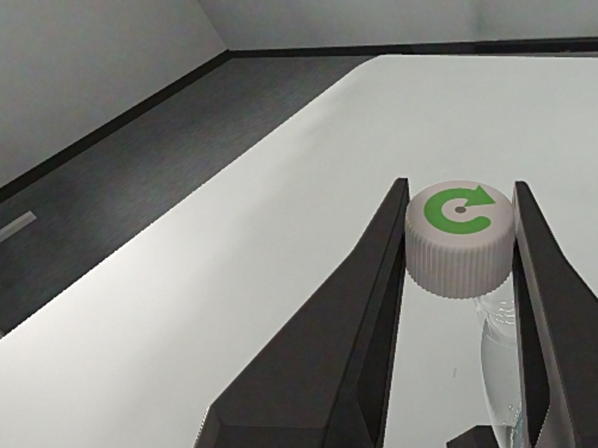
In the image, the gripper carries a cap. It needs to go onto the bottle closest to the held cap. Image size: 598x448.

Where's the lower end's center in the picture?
(459, 256)
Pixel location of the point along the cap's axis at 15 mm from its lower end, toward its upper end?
(460, 215)
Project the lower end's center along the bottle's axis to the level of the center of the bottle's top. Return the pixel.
(474, 286)
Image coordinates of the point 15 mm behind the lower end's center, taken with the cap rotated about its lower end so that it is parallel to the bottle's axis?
(440, 220)
